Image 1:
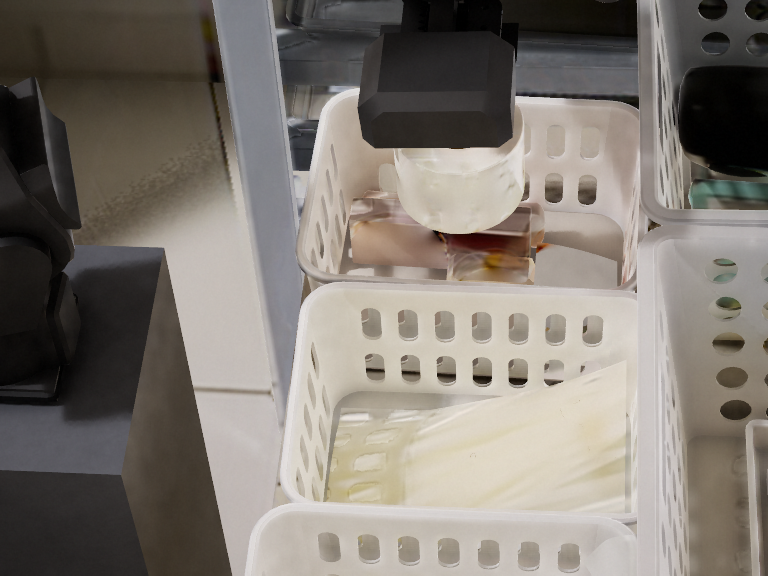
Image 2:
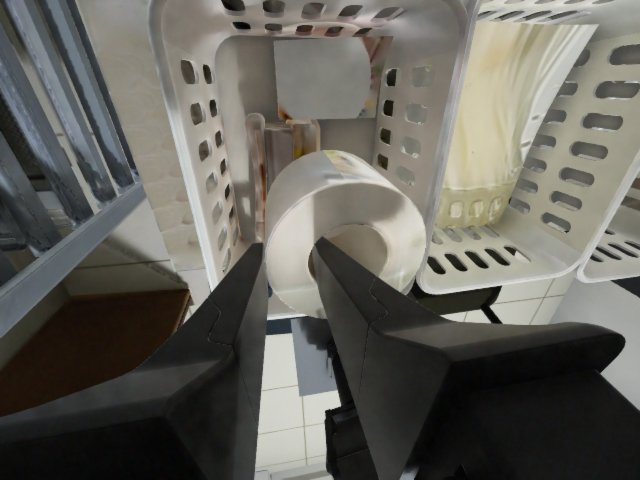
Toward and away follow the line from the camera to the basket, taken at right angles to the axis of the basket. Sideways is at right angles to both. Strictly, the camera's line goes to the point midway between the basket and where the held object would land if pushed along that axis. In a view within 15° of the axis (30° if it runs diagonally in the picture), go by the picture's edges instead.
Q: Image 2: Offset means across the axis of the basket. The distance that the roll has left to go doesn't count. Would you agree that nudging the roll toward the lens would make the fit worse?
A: No
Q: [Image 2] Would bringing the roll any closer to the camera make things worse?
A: No
